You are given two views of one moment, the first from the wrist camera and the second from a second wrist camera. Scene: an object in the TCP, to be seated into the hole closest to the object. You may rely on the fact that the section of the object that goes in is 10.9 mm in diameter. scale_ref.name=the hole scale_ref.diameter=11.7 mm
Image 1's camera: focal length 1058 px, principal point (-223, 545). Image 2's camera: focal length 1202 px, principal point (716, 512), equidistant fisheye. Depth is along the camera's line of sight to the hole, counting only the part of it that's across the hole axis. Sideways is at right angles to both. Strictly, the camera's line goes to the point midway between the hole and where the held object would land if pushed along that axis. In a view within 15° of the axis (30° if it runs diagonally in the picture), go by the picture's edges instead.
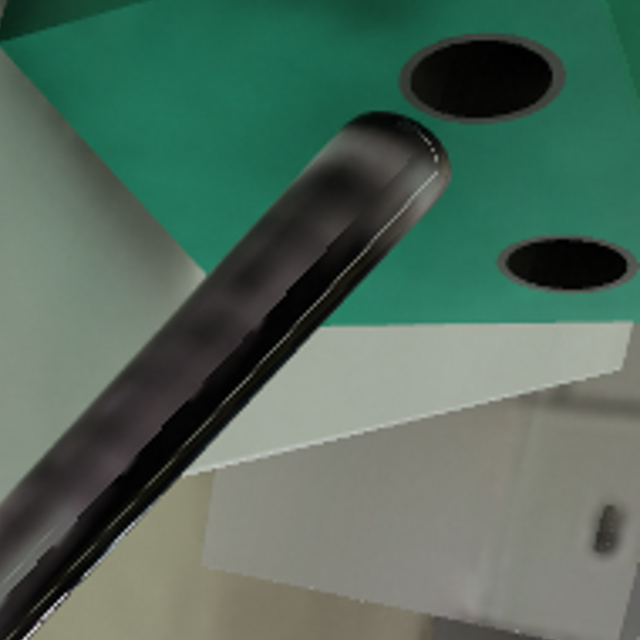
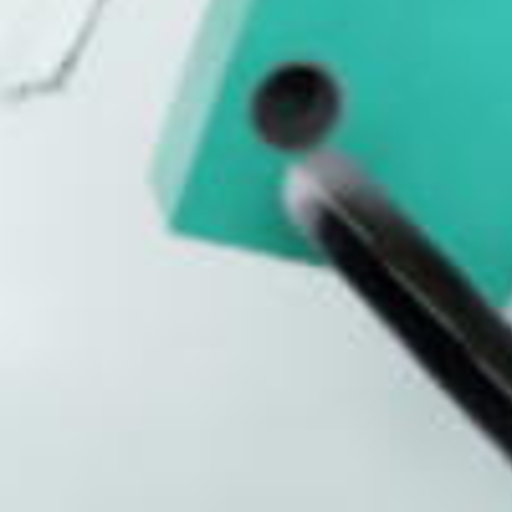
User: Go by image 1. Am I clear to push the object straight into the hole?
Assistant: No. Tilt the object's tail end 24 degrees right, pivoting on its leading end. Move the object 4.3 mm right and 4.9 mm away from the camera. Then slide it straight in.
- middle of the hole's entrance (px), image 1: (478, 81)
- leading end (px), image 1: (406, 144)
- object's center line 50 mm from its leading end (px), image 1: (37, 544)
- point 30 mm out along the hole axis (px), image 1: (390, 365)
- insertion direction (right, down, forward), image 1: [0.35, -0.93, 0.10]
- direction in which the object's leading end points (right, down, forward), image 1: [0.66, -0.74, -0.09]
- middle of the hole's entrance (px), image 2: (296, 107)
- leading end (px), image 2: (310, 177)
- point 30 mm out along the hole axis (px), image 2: (356, 179)
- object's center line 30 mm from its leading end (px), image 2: (440, 318)
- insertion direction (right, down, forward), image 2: [-0.52, -0.55, 0.66]
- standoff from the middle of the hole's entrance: 10.6 mm
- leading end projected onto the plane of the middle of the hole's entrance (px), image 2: (291, 152)
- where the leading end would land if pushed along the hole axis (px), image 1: (438, 44)
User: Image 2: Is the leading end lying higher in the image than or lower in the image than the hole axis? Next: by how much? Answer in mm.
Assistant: lower, 6.3 mm
